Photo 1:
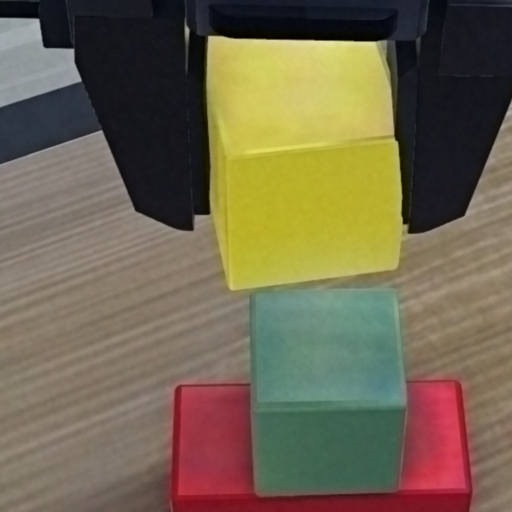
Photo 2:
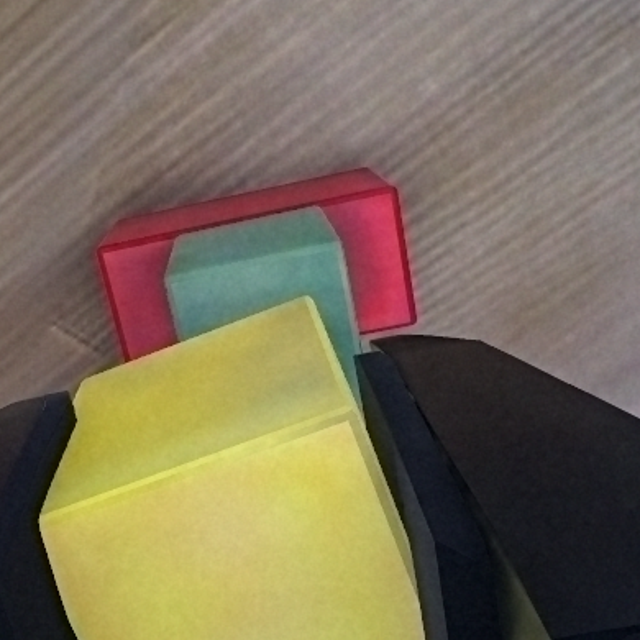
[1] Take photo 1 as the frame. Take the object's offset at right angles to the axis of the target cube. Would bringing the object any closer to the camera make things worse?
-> No
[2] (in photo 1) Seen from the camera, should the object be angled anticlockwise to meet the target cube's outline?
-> No
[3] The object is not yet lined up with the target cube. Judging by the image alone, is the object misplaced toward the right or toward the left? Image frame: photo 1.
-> Toward the left
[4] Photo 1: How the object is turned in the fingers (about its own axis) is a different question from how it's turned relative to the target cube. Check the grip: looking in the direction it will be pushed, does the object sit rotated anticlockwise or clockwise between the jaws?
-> It sits rotated anticlockwise between the jaws.
